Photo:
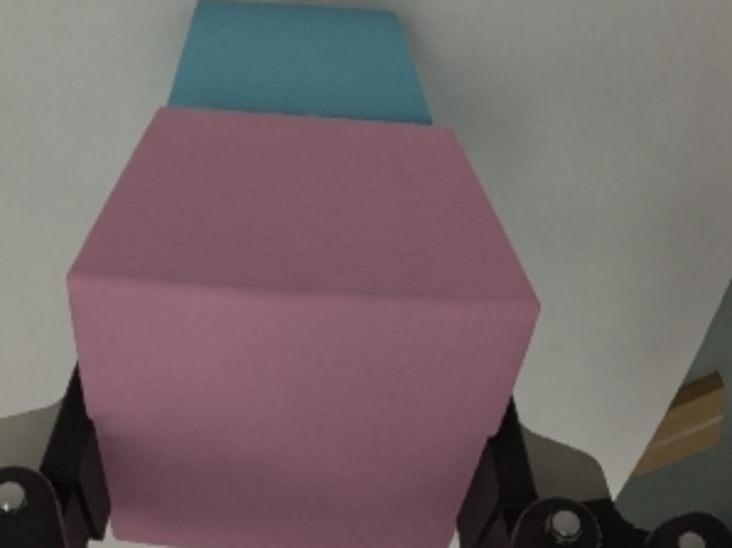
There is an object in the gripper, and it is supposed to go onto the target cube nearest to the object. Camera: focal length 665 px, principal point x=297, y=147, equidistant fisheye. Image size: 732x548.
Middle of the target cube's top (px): x=291, y=216
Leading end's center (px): x=295, y=242
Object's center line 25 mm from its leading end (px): x=294, y=312
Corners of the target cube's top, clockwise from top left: x=163, y=105, x=436, y=120, x=392, y=301, x=174, y=291
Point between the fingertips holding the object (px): x=294, y=335
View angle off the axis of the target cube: 41.7°
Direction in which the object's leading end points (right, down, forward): [0.01, -0.41, 0.91]
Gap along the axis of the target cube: 1.56 cm
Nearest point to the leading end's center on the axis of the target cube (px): x=292, y=262
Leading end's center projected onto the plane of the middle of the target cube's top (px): x=295, y=196
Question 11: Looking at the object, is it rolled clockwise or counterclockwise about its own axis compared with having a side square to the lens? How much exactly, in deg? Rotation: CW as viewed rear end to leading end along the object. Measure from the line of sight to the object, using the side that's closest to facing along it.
3.0° clockwise
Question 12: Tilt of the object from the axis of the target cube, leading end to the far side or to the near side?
Far side
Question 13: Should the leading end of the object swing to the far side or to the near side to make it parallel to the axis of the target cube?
Near side
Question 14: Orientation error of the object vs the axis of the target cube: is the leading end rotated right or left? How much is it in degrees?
1.2° right
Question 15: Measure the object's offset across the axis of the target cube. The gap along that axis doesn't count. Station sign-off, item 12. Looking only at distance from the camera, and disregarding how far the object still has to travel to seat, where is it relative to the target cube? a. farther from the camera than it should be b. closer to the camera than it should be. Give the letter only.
b
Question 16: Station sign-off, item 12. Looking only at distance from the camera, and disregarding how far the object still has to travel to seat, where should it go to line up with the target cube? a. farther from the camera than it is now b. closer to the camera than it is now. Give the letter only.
a
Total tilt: 11.8°
